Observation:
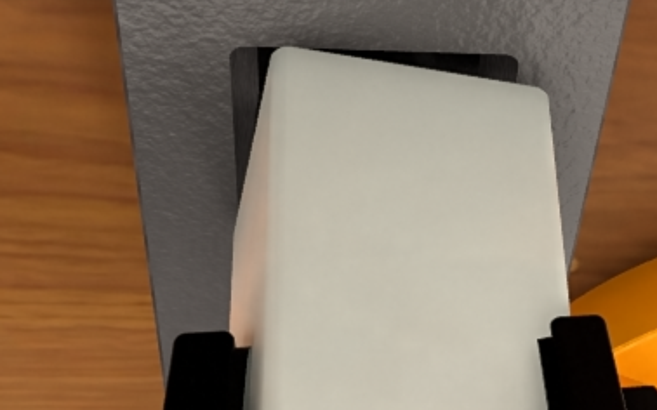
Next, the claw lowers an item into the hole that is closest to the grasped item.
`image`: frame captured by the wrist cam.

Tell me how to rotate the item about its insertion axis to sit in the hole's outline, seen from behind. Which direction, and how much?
Counterclockwise, 10 degrees
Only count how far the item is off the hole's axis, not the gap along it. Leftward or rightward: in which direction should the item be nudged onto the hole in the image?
Leftward
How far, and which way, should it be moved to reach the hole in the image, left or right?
1.8 mm left
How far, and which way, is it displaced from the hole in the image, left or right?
1.8 mm right
